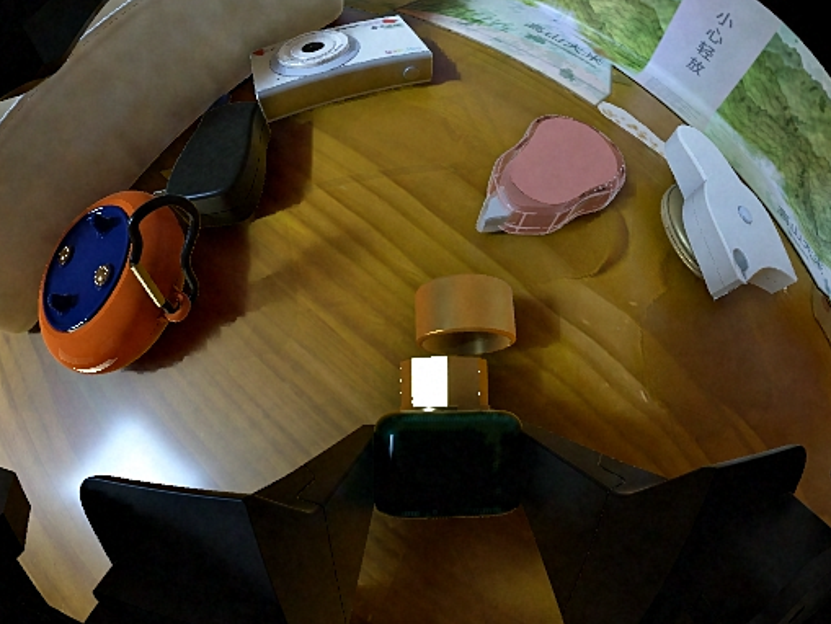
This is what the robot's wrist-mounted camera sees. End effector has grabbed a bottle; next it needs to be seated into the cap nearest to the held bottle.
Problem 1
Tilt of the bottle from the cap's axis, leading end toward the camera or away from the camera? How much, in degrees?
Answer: toward, 5 degrees
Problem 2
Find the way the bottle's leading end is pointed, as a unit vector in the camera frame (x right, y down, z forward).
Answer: [0.00, -0.99, 0.10]
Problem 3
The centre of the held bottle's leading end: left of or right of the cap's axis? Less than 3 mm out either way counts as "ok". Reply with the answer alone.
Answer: left
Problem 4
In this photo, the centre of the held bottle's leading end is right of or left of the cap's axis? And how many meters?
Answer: left, 0.0068 m
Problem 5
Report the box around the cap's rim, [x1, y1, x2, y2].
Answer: [421, 331, 510, 354]
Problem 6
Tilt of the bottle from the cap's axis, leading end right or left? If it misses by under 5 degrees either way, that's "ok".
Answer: ok
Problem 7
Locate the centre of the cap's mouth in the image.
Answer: [466, 344]
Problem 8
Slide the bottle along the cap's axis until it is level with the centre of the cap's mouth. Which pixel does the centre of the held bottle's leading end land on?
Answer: [443, 342]
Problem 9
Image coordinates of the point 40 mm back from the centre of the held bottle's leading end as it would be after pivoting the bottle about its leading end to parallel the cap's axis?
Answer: [445, 497]
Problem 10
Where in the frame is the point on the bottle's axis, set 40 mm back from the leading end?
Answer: [444, 495]
